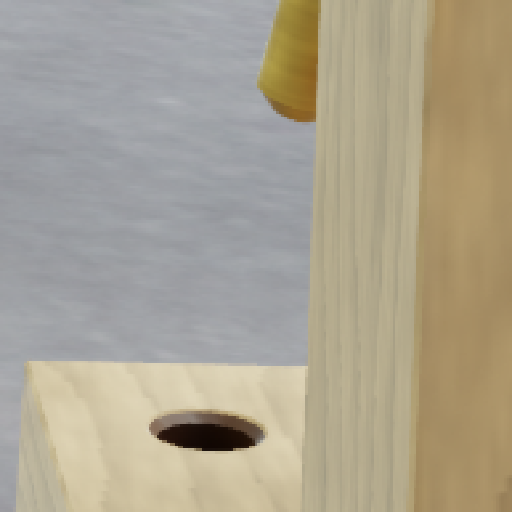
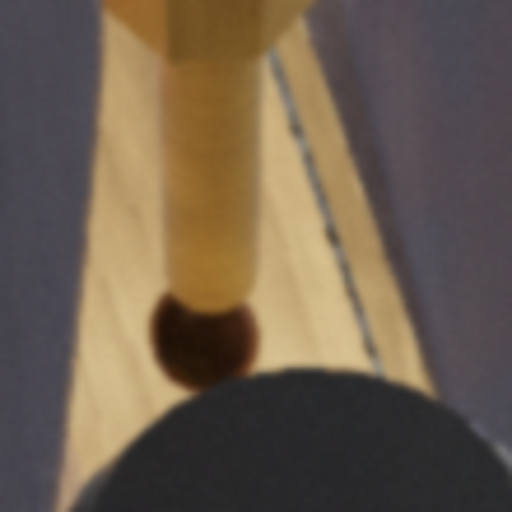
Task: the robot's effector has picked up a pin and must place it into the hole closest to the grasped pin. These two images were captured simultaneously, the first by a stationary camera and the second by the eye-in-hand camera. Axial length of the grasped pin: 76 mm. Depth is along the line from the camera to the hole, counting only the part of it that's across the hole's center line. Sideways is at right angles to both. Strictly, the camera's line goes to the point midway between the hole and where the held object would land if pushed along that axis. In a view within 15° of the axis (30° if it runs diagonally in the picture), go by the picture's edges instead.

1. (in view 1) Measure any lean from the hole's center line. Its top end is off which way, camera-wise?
Toward the camera.

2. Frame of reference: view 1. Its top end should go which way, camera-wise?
Away from the camera.

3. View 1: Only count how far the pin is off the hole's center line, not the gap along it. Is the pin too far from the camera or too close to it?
Too far from the camera, by 2.3 mm.

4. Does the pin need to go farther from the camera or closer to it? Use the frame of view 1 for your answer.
Closer to the camera, by 2.3 mm.

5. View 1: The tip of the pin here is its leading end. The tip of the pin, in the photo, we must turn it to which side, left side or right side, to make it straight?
right

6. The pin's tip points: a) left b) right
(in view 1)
a

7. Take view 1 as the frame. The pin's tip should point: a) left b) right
b

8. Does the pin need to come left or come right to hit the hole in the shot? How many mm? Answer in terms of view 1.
Left, 4.2 mm

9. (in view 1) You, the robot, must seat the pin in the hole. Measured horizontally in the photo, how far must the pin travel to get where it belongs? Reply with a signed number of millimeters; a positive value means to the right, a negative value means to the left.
-4.2 mm

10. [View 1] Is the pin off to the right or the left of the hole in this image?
The right
